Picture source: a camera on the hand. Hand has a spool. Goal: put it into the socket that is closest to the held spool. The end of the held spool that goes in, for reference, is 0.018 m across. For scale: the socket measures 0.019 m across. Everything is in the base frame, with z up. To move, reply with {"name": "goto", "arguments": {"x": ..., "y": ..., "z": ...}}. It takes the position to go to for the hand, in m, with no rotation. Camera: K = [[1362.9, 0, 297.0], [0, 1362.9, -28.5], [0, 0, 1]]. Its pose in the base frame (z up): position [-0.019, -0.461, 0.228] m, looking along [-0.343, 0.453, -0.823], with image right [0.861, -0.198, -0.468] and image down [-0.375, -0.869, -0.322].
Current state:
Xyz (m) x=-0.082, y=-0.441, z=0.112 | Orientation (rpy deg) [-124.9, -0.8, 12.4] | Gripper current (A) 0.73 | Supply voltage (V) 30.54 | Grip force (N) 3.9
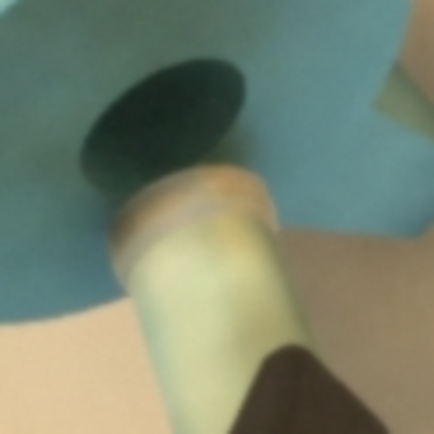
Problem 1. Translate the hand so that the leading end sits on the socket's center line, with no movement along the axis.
{"name": "goto", "arguments": {"x": -0.075, "y": -0.438, "z": 0.123}}

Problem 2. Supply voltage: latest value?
30.54 V
